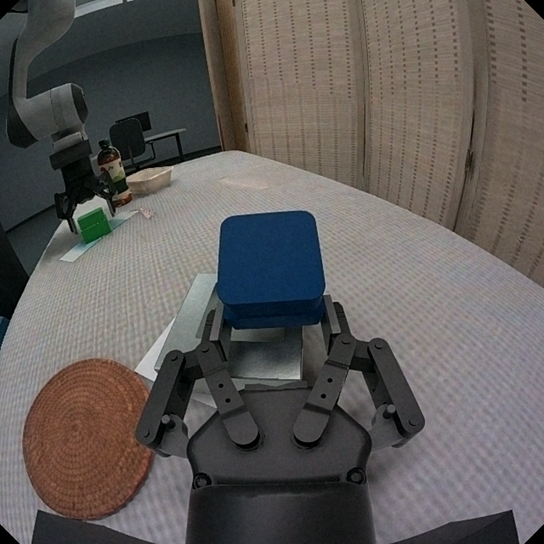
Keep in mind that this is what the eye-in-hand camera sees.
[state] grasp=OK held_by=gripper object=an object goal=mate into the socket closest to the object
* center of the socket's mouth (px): (244, 307)
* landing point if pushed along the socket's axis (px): (276, 304)

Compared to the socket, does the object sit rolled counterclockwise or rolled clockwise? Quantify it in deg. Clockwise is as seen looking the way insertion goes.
counterclockwise, 6°

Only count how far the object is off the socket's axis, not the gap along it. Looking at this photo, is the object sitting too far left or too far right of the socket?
It's sitting too far right.

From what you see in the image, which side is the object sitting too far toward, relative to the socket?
The right

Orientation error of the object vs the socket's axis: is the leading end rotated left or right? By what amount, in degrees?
right, 3°

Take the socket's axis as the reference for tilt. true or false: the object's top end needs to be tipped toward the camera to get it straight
false
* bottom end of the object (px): (274, 287)
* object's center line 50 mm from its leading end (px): (269, 256)
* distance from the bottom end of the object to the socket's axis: 26 mm
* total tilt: 28°
